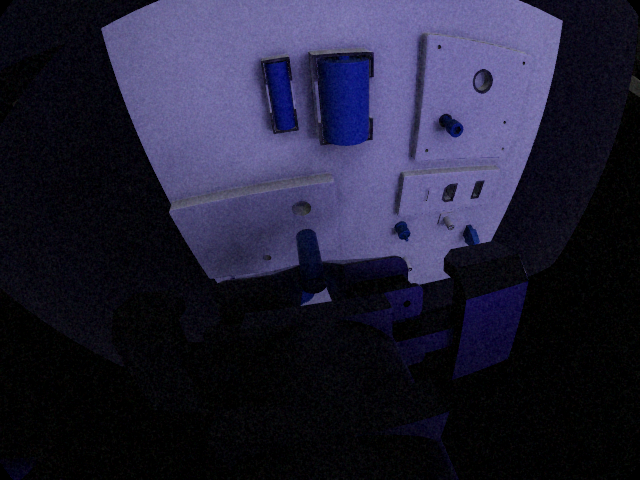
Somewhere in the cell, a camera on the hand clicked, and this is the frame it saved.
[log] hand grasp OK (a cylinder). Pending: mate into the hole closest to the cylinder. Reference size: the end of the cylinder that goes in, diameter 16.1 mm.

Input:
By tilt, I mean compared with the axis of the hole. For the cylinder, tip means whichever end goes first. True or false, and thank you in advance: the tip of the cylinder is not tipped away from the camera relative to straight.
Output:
False

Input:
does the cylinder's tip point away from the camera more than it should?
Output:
yes

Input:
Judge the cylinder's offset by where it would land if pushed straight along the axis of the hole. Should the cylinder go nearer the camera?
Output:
No

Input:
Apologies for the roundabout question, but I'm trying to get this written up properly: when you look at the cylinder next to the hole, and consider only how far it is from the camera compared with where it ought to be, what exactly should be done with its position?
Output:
Move it farther from the camera
